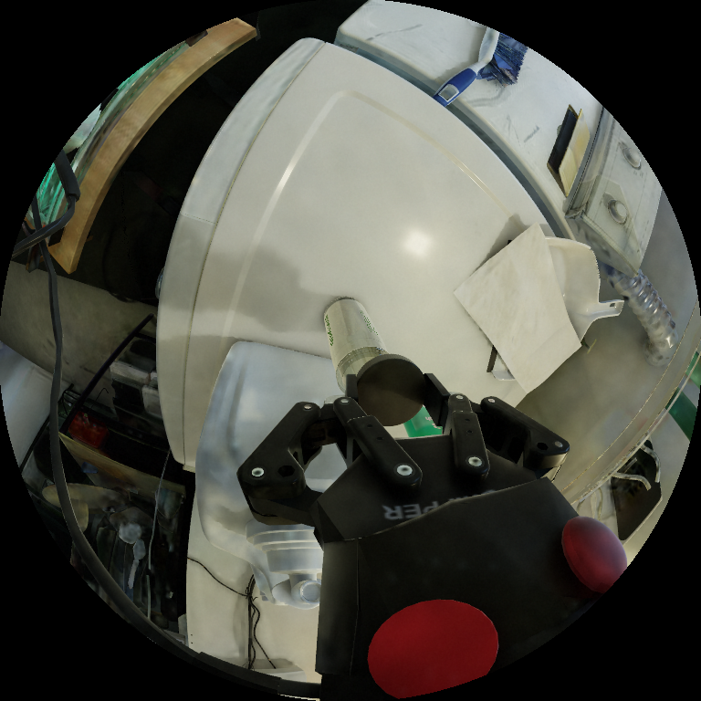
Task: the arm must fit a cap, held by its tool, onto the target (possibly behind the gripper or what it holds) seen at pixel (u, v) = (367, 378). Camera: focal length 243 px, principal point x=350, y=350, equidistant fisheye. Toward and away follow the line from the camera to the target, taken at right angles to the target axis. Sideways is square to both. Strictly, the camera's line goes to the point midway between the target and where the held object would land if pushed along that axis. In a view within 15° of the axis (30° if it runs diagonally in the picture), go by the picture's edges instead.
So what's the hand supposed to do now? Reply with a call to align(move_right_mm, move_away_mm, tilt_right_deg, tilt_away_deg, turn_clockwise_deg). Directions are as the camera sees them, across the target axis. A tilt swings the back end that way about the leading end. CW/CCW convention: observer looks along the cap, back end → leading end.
align(-11.6, -4.8, 0, 23, 0)
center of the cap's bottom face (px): x=388, y=387
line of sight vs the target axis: 44°
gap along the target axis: 12.6 mm
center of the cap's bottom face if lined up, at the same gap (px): x=371, y=389
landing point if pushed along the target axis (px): x=383, y=376
